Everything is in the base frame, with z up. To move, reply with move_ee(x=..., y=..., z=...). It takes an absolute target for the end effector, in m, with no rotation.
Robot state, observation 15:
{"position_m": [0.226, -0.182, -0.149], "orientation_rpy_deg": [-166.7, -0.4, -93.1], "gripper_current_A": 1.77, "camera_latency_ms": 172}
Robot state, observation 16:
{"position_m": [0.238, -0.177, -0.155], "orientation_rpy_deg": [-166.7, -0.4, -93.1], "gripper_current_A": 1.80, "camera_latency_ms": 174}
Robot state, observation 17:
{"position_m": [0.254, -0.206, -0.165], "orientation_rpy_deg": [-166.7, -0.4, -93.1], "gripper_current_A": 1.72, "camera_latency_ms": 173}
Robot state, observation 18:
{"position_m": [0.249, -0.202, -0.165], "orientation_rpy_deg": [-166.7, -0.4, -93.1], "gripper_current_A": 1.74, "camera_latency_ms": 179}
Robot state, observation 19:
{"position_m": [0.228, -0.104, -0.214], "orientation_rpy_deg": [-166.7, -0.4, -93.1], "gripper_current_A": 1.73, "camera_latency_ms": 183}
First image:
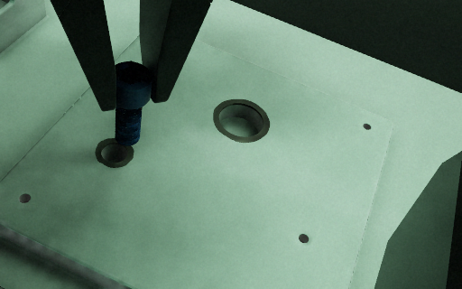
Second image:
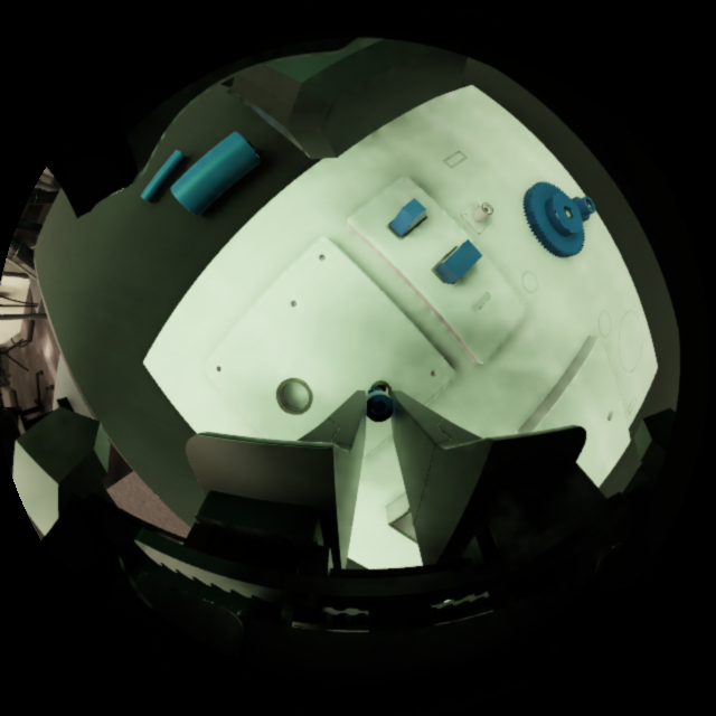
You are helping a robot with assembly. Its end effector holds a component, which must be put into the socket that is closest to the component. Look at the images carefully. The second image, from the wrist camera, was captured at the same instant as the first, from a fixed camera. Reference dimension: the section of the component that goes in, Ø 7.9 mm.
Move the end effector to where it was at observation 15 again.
move_ee(x=0.226, y=-0.182, z=-0.149)

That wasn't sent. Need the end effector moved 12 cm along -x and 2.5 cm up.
move_ee(x=0.108, y=-0.104, z=-0.189)
